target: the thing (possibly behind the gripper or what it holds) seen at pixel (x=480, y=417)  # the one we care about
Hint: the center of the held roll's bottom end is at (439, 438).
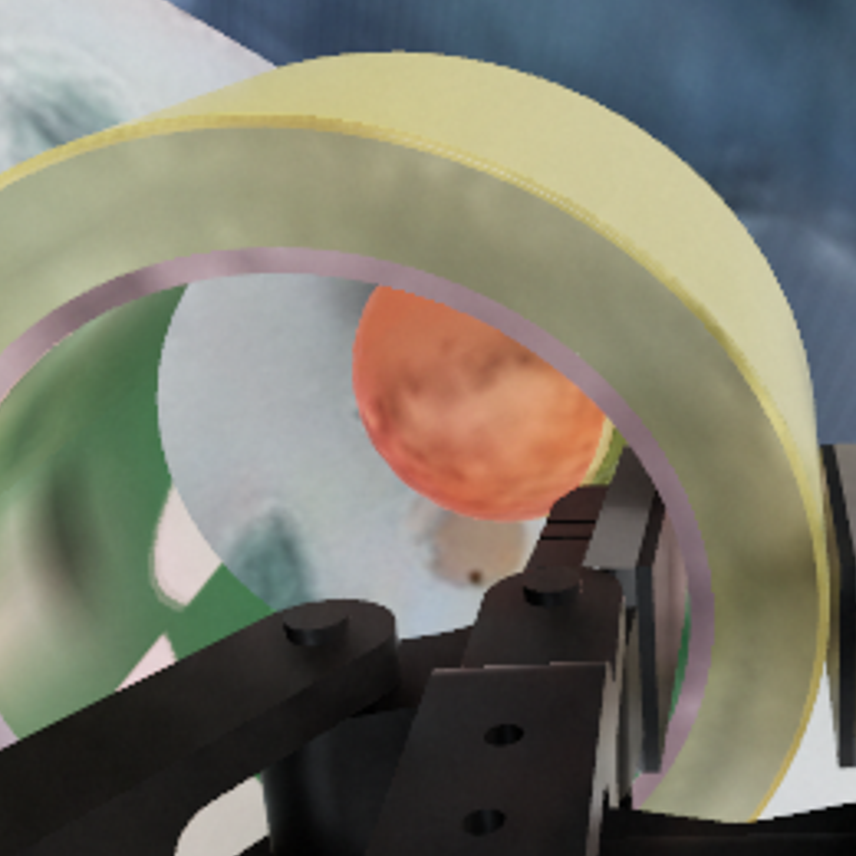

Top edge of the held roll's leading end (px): (391, 51)
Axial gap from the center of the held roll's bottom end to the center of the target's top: 9.5 mm
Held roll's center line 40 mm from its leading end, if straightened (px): (347, 560)
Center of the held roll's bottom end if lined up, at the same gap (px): (465, 438)
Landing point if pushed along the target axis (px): (455, 417)
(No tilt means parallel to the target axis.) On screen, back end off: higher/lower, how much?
Lower, 4°
